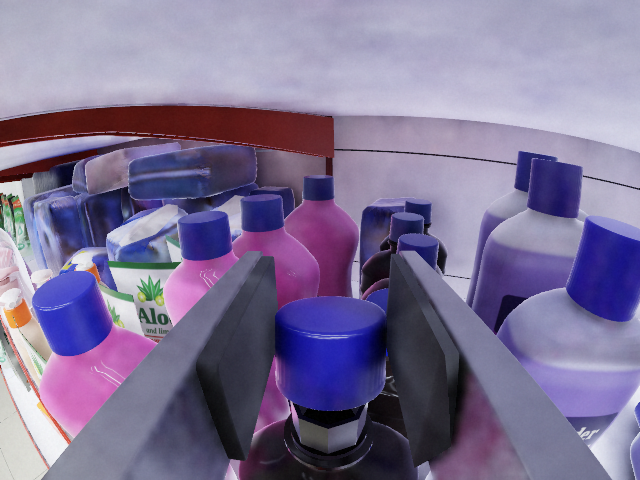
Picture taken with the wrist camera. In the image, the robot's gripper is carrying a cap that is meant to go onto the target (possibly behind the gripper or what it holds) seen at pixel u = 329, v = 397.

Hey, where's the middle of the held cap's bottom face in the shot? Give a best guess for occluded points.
(330, 378)
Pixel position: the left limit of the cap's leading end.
(276, 376)
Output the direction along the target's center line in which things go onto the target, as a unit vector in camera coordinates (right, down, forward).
[0.01, 0.94, 0.34]
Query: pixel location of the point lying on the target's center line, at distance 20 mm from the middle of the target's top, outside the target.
(329, 346)
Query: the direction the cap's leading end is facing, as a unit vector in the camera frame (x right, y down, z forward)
[0.01, 0.99, 0.12]
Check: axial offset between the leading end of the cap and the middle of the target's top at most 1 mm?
no
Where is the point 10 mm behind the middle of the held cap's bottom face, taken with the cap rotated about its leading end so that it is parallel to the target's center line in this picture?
(330, 350)
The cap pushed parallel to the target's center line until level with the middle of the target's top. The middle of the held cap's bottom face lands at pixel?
(330, 404)
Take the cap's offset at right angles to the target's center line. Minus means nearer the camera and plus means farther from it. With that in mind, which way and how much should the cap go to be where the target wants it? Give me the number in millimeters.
+3.0 mm
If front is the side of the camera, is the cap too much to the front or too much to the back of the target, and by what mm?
Too much to the front, 3.0 mm.
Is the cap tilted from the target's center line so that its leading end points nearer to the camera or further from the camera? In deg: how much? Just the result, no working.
nearer, 13°
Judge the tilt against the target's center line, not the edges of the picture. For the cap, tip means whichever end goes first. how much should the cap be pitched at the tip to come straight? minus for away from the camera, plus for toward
-13°
